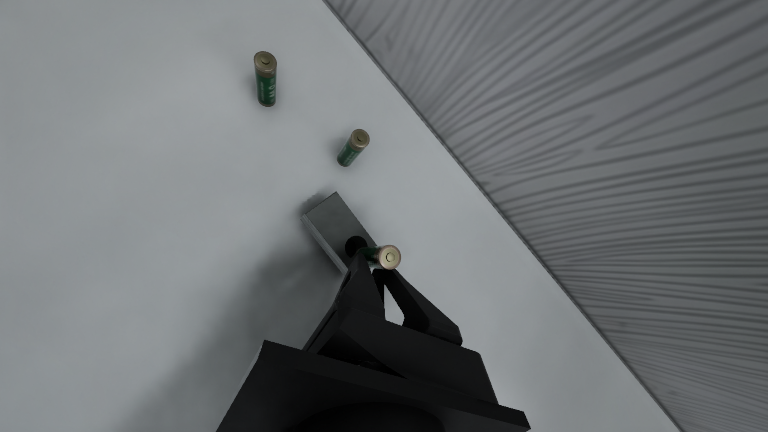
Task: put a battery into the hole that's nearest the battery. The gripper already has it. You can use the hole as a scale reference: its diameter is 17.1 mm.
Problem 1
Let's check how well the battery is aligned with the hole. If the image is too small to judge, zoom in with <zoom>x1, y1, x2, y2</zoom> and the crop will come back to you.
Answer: <zoom>320, 210, 420, 310</zoom>
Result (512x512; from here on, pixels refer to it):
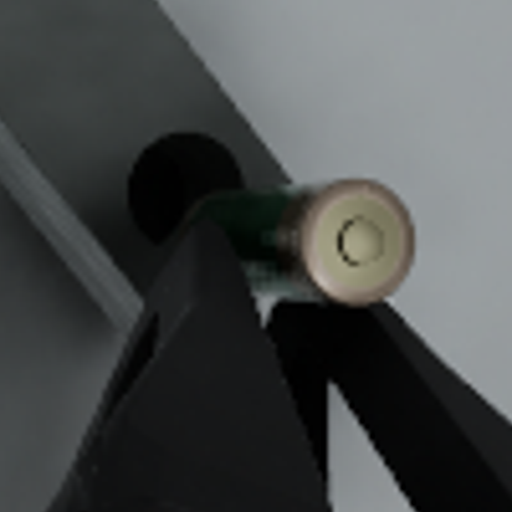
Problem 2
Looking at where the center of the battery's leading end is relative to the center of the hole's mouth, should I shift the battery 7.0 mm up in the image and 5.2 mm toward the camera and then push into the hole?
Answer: Yes. It's already straight, so go ahead.
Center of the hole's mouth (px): [186, 191]
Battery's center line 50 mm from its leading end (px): [363, 241]
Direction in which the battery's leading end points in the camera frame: [-0.37, 0.13, 0.92]
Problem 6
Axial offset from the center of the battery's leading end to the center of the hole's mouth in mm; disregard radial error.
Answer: Can't tell exactly from this far: about 0 to 13 mm. A closer look would help.
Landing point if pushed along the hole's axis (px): [222, 240]
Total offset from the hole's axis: 8.7 mm
